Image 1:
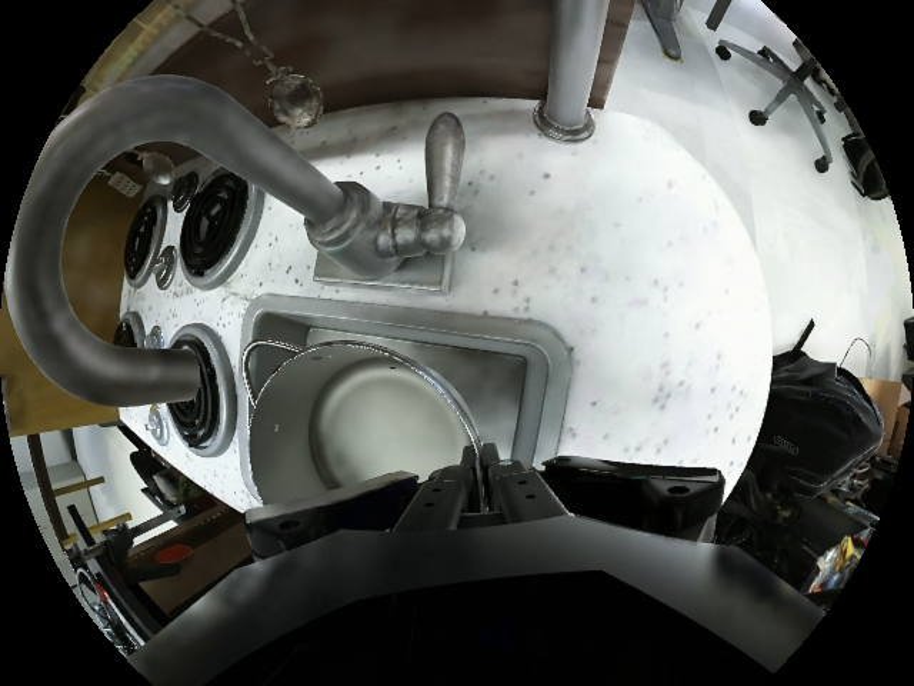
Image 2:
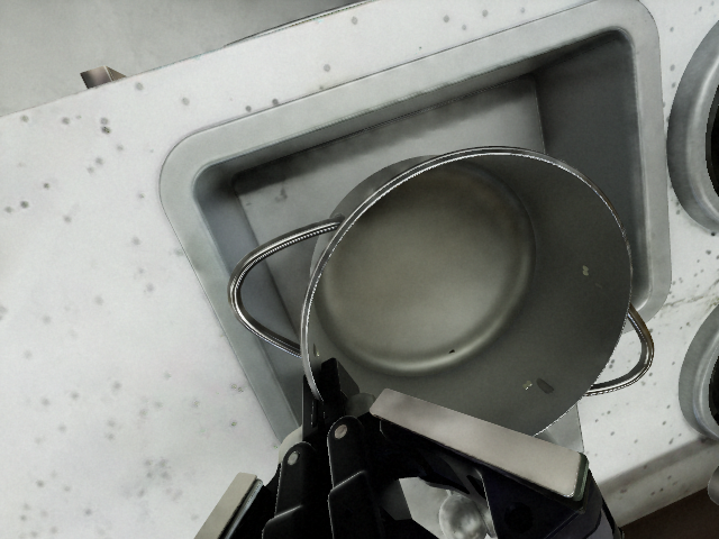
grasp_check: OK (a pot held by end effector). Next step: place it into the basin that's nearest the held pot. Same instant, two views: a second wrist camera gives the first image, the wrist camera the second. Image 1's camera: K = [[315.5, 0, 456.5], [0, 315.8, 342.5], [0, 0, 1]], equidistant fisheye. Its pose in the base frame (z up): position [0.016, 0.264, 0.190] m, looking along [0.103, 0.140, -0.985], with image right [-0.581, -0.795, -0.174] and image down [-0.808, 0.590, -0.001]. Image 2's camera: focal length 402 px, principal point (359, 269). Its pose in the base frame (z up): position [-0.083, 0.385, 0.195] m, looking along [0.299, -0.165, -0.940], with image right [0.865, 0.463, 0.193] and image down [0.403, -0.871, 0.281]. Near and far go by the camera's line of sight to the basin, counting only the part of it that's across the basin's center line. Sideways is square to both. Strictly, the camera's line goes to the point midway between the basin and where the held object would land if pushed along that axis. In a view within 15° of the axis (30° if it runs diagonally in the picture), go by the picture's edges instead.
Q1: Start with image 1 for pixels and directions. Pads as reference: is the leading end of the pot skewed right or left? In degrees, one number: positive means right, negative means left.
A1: 4

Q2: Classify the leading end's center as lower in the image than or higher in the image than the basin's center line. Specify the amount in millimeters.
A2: lower, 14.2 mm

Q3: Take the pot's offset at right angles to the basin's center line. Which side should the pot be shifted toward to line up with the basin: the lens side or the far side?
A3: the far side

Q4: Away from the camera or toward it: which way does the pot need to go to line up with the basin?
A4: away

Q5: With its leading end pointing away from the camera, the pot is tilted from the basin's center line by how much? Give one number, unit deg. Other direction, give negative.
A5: 4
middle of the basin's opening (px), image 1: (361, 439)
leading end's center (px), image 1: (389, 446)
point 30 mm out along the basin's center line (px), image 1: (339, 453)
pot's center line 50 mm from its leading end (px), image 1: (357, 472)
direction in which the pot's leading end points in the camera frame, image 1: [0.13, 0.04, 0.99]
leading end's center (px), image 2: (423, 272)
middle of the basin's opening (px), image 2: (458, 250)
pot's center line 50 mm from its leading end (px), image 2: (463, 315)
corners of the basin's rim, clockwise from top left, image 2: (183, 175), (632, 22), (653, 304), (309, 446)
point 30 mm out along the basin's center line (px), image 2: (486, 266)
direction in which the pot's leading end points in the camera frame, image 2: [-0.17, -0.34, 0.93]
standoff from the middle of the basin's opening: 4.9 mm
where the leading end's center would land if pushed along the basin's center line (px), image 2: (420, 269)
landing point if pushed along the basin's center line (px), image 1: (392, 444)

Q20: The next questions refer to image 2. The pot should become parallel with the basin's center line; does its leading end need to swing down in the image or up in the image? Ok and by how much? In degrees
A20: down, 3°

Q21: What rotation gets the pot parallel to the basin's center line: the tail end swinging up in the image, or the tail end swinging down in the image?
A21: up
